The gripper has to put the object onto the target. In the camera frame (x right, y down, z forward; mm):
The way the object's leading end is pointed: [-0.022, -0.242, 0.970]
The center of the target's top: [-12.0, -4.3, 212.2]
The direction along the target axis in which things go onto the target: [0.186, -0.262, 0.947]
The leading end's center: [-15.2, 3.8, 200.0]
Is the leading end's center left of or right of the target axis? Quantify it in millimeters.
1 mm left

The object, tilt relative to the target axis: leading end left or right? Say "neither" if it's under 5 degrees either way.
left

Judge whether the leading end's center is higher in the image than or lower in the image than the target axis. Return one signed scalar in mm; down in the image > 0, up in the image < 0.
5

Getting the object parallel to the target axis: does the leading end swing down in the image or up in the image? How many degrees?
1 degree up
